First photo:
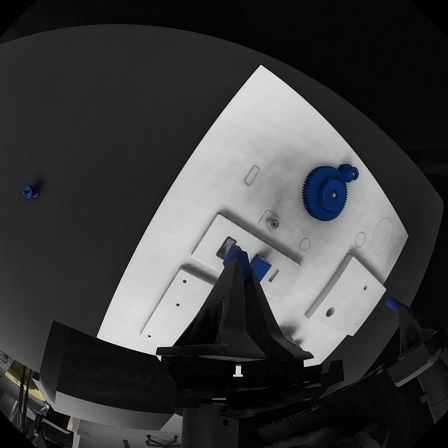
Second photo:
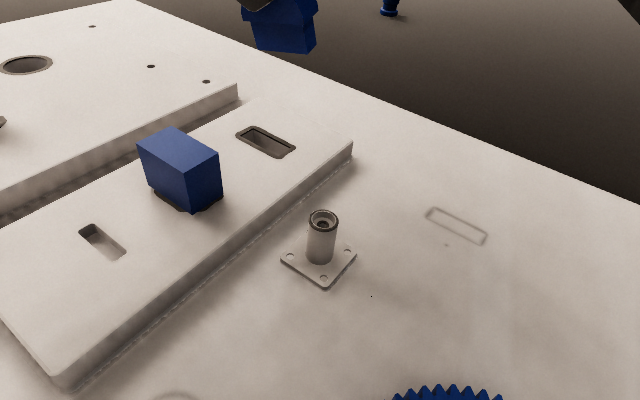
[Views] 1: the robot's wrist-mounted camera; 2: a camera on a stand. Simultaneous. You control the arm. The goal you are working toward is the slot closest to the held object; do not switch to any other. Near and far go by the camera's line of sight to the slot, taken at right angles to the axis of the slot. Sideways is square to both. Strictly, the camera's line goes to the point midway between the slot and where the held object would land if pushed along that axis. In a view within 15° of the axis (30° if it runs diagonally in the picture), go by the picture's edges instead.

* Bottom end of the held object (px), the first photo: [231, 254]
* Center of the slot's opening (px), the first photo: [226, 248]
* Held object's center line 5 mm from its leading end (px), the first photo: [232, 258]
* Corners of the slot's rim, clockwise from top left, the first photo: [228, 238], [234, 241], [224, 258], [217, 254]
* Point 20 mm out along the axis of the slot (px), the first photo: [230, 255]
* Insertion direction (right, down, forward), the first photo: [-0.18, -0.22, 0.96]
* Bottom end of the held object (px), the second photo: [286, 47]
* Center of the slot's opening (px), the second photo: [265, 141]
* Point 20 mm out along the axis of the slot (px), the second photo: [264, 92]
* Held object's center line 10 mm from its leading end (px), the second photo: [280, 15]
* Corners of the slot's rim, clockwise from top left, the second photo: [239, 135], [253, 127], [291, 147], [278, 156]
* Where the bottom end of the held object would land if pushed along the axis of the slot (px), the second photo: [284, 138]
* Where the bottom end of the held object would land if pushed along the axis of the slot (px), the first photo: [223, 241]
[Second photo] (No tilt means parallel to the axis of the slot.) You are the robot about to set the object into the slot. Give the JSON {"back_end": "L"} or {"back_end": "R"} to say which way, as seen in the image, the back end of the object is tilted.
{"back_end": "L"}
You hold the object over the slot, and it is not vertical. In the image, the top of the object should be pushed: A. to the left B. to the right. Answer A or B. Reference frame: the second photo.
B
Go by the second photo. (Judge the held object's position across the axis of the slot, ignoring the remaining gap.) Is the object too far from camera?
Yes
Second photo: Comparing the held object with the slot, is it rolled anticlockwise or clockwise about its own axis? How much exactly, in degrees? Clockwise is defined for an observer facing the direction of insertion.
Anticlockwise, 11°
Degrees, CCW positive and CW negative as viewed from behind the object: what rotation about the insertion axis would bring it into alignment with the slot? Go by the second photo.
-11°
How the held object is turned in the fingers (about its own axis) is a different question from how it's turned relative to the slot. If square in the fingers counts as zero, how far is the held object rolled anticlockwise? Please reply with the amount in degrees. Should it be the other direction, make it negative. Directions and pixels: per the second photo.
13
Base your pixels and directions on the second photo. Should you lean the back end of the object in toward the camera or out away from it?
away
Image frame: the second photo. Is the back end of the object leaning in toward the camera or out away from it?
toward
